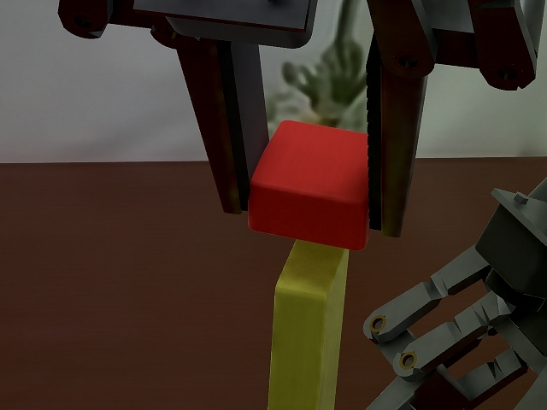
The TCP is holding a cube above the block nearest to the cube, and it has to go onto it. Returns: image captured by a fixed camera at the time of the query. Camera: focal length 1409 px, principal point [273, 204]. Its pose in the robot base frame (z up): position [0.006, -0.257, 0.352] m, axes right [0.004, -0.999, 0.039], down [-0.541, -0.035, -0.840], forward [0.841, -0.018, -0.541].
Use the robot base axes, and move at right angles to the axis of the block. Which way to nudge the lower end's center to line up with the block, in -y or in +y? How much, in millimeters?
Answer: +y, 1 mm

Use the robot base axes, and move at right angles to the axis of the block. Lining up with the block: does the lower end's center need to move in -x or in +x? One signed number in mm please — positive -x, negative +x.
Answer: 4

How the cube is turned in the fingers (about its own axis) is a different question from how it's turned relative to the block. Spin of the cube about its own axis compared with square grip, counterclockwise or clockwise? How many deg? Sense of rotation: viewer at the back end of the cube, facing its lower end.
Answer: Clockwise, 4°

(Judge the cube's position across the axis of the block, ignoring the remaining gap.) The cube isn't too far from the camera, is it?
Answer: Yes, it is.

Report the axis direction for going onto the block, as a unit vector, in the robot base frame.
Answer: [0.00, 0.00, -1.00]

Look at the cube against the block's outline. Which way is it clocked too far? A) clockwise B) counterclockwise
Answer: A

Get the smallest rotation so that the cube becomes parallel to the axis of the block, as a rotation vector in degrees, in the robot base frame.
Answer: [2, 4, 0]

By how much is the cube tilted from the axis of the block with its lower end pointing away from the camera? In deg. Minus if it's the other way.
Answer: 4
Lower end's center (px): [320, 208]
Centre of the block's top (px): [313, 259]
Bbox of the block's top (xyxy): [274, 225, 351, 295]
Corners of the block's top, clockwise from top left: [301, 225], [351, 234], [327, 295], [274, 285]
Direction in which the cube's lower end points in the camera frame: [-0.01, 0.80, 0.59]
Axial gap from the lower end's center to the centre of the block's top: 13 mm
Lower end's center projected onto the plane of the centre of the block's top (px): [317, 249]
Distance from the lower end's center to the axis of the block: 4 mm
